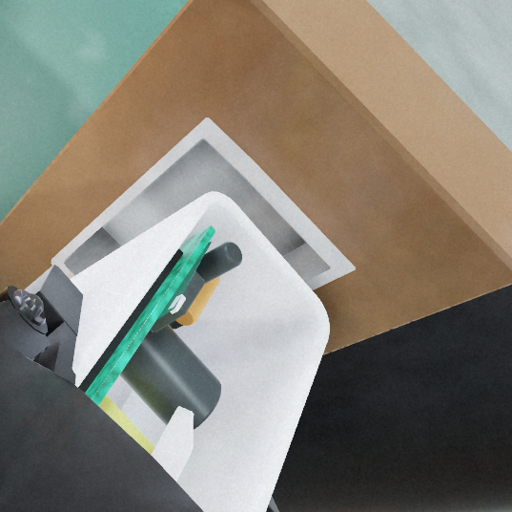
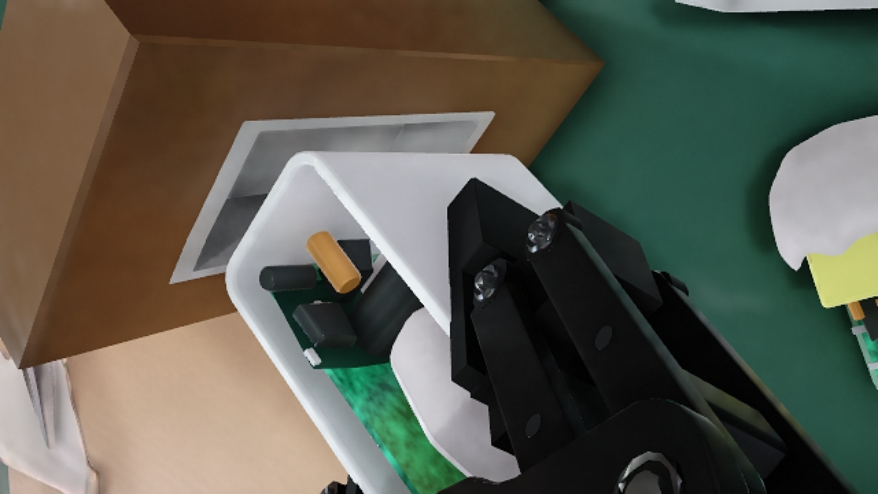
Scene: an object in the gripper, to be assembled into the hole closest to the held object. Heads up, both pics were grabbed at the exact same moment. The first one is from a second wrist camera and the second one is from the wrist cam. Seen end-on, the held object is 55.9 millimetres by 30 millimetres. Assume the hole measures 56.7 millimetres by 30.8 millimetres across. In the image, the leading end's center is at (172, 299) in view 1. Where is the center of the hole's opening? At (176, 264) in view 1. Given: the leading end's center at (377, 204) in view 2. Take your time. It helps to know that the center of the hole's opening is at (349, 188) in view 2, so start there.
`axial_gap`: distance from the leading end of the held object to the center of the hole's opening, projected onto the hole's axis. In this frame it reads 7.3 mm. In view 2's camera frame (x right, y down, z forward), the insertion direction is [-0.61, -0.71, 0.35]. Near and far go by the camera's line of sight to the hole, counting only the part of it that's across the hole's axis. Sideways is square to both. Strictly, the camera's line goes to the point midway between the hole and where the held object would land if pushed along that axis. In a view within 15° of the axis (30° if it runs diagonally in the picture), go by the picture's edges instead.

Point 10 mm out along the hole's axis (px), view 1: (151, 298)
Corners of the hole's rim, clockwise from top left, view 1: (61, 262), (204, 136), (332, 267), (156, 356)
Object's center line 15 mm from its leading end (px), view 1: (132, 358)
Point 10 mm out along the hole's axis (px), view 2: (381, 226)
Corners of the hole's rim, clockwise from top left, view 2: (257, 131), (481, 119), (409, 226), (190, 272)
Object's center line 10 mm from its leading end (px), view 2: (410, 244)
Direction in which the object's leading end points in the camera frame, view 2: [-0.60, -0.71, 0.37]
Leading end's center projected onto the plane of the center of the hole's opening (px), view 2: (354, 176)
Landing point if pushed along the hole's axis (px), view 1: (189, 274)
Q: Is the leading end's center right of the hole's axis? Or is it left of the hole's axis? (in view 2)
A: Right
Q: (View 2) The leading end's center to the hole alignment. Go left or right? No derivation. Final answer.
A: Left
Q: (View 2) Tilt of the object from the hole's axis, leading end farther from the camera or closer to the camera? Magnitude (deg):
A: 1 deg farther
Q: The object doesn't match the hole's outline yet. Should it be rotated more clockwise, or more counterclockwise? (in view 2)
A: It should be rotated more counterclockwise.
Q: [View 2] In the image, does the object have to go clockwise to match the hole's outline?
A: No.
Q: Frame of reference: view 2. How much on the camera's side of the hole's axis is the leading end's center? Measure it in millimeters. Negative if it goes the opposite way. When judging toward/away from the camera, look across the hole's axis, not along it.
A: 3
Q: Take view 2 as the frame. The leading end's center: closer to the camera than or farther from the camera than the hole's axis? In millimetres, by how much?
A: 3 mm closer
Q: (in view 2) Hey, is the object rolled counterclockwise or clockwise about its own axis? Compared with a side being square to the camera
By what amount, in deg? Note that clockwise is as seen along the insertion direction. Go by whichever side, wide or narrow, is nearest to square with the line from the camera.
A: 32 deg counterclockwise
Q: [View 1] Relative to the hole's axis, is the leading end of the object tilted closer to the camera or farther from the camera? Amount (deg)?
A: 1 deg farther
